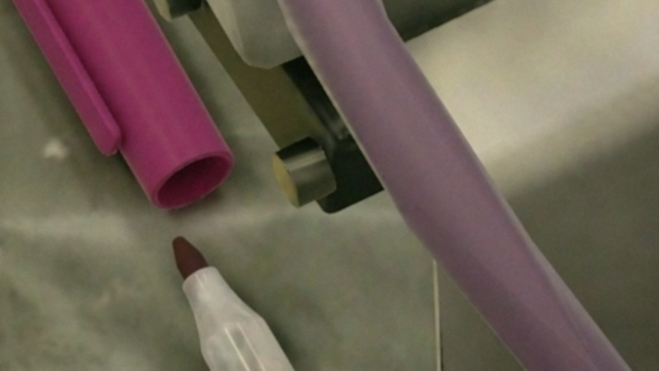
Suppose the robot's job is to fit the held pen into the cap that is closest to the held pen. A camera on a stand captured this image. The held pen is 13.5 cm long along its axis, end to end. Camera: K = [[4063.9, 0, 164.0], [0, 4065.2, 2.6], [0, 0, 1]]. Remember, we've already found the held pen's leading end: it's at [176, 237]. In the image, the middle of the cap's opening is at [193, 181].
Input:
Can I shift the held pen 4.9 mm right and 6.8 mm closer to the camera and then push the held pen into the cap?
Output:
No. That move goes the wrong way. Move the held pen 4.9 mm right and 6.8 mm farther from the camera. Then guide it straight in.
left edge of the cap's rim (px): [157, 201]
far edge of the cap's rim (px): [201, 195]
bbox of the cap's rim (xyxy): [157, 155, 228, 206]
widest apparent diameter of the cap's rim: 81 px
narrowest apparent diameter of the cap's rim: 34 px
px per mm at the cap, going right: 8.7
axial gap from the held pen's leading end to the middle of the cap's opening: 8.1 mm
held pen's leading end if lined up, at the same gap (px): [225, 237]
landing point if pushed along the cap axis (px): [143, 181]
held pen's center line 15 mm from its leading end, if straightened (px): [238, 344]
